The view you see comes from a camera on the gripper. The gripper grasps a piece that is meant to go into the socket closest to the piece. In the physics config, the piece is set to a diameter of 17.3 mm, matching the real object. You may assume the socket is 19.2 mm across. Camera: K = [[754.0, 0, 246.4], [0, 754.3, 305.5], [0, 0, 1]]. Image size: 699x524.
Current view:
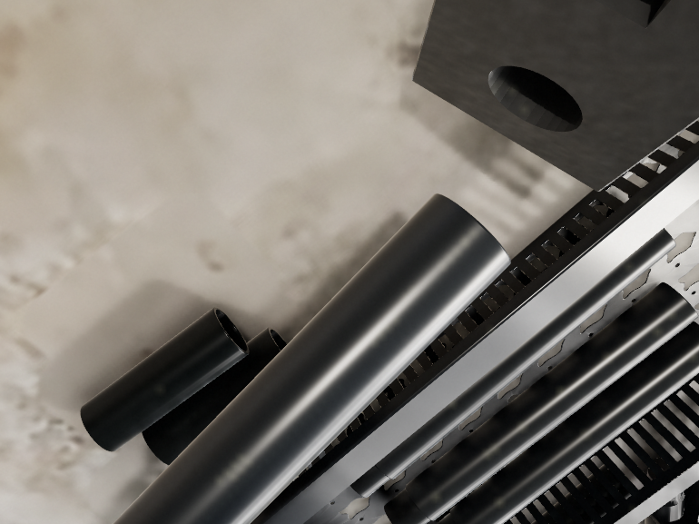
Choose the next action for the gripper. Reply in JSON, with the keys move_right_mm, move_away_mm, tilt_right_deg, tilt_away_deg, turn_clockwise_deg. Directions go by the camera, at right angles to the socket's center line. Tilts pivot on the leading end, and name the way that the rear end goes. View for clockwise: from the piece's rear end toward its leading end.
{"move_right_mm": -3.6, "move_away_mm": 11.5, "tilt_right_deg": 11, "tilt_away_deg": -6, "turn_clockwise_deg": 0}

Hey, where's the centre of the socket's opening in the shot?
[533, 99]

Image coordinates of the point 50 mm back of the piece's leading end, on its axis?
[268, 434]

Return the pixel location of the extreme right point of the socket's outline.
[579, 126]

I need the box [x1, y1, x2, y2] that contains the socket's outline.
[488, 65, 582, 131]

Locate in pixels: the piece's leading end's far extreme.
[467, 235]

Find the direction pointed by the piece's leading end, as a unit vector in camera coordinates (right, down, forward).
[0.69, -0.72, -0.10]

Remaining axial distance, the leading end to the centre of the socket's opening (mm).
30 mm

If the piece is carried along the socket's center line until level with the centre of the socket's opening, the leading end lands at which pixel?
[569, 83]

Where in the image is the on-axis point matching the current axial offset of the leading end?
[444, 232]
